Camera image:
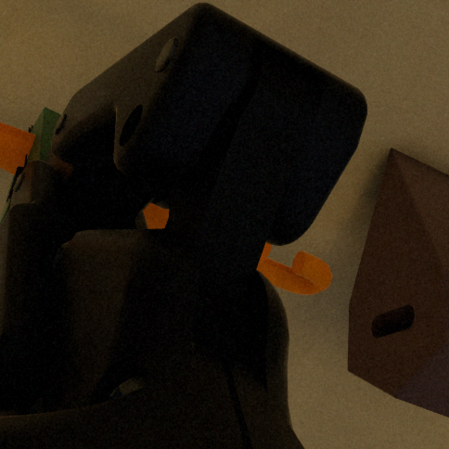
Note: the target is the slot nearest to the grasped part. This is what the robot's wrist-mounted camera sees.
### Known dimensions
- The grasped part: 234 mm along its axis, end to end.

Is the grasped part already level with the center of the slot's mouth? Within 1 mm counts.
No

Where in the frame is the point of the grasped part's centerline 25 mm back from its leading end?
(253, 254)

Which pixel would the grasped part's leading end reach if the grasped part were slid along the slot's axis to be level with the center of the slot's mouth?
(398, 314)

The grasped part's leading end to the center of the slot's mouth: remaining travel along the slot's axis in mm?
27.1 mm

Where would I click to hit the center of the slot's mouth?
(392, 321)

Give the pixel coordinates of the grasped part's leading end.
(324, 285)

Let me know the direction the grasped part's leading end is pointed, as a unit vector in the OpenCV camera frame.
[0.88, 0.39, 0.27]

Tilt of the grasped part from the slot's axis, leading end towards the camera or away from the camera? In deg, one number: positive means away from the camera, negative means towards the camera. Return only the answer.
+1

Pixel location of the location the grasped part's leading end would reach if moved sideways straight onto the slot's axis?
(318, 292)

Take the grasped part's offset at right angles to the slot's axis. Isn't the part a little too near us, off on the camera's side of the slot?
Yes

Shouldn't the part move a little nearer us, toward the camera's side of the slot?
No

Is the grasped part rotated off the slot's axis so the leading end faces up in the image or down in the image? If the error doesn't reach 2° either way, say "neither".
neither

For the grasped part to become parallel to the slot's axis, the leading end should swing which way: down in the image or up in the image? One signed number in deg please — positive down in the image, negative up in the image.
-1
